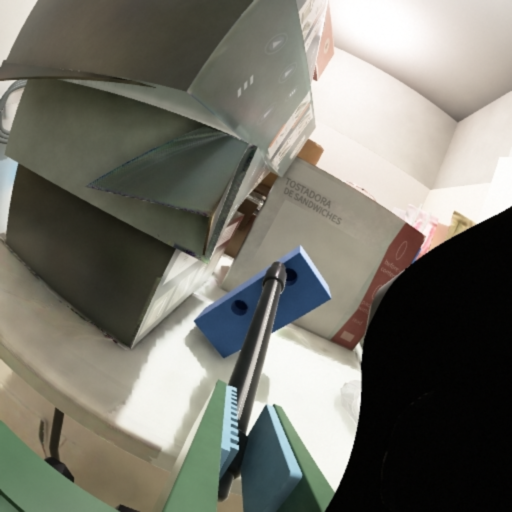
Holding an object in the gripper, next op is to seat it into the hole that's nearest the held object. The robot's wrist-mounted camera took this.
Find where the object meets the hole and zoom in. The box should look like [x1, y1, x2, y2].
[220, 240, 320, 340]
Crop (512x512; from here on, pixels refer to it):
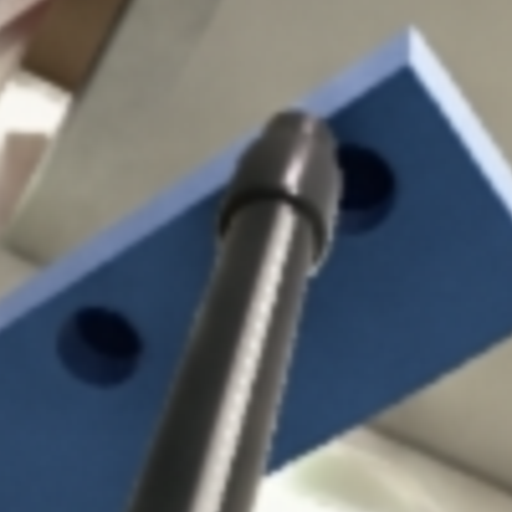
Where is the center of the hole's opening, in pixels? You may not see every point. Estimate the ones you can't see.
[349, 190]
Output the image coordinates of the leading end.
[298, 141]
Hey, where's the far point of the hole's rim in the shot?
[336, 233]
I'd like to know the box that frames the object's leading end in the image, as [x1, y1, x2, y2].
[261, 106, 335, 176]
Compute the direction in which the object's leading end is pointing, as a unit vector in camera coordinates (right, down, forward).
[0.18, -0.34, 0.92]
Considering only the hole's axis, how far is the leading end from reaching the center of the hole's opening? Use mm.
Unclear from this far: roughly 0 to 22 mm. A closer look would help.
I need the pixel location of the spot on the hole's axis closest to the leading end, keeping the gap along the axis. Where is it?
[348, 192]
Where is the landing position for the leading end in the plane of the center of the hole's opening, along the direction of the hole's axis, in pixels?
[299, 139]
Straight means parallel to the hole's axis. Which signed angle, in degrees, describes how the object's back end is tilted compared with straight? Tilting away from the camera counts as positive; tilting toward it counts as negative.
+7°
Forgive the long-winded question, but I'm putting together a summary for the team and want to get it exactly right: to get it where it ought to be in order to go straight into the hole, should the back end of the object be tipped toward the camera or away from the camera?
Toward
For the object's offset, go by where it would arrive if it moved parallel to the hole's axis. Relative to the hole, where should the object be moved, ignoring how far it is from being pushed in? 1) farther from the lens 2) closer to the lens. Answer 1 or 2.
1
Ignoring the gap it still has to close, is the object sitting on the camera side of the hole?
Yes
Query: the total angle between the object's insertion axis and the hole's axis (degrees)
7
